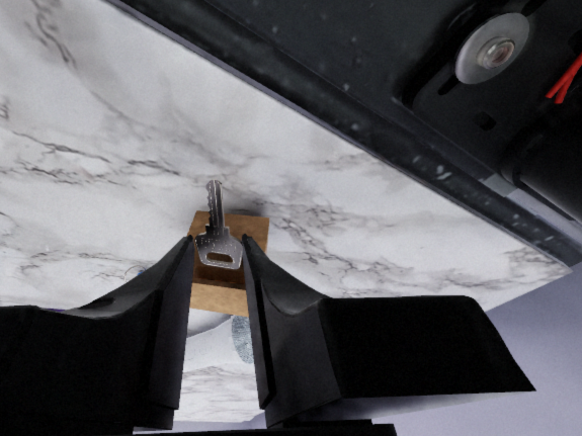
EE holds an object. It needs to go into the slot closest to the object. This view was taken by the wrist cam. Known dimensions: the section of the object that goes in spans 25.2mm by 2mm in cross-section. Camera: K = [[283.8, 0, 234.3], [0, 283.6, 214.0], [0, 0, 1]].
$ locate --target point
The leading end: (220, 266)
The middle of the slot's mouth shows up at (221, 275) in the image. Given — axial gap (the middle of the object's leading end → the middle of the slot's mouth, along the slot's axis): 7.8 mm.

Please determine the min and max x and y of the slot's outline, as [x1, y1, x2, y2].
[192, 265, 250, 285]
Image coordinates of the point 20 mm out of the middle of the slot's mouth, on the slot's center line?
(218, 253)
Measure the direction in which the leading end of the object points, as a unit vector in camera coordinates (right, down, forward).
[0.04, 0.85, 0.53]
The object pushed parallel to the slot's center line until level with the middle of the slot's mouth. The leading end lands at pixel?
(221, 274)
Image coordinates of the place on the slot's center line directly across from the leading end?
(220, 267)
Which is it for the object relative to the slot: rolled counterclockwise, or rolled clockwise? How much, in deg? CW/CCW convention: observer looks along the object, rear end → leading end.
Clockwise, 4.8 degrees
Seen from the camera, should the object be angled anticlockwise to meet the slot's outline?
Yes
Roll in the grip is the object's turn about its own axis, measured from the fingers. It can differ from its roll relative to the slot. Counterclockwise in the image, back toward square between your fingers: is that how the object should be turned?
Yes
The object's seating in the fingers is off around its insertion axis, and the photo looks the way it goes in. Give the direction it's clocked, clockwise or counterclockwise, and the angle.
clockwise, 16.8°
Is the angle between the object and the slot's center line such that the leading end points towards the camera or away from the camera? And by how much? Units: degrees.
Towards, 12.3 degrees
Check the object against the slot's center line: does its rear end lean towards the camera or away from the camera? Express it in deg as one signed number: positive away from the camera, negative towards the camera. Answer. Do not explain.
12.3
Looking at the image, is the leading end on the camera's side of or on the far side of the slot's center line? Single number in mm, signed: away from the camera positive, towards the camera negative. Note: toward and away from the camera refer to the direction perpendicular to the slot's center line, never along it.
0.5
